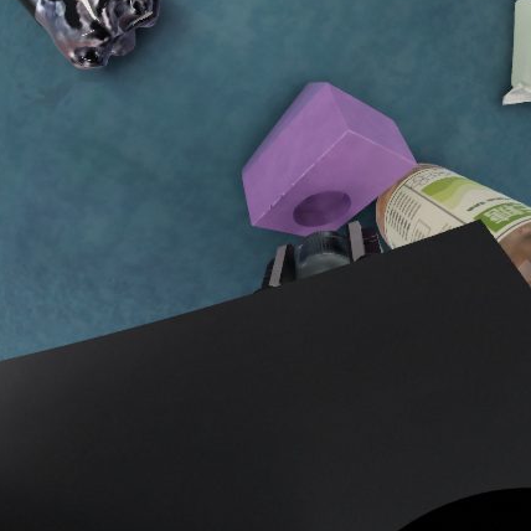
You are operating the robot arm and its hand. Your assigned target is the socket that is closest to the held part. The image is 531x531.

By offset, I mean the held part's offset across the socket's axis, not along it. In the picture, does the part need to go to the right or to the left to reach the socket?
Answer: It needs to go to the right.
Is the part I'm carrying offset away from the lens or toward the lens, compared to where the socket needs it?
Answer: It's offset away from the lens.
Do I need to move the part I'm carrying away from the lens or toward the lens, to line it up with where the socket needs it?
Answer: I need to move it toward the lens.
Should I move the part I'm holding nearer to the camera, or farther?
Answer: I should move it nearer.
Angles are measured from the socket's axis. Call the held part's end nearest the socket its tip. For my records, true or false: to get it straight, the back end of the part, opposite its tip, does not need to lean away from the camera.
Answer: False
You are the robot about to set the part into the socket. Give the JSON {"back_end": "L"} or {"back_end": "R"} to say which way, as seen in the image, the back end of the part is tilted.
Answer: {"back_end": "L"}
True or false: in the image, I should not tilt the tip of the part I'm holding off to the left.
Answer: False
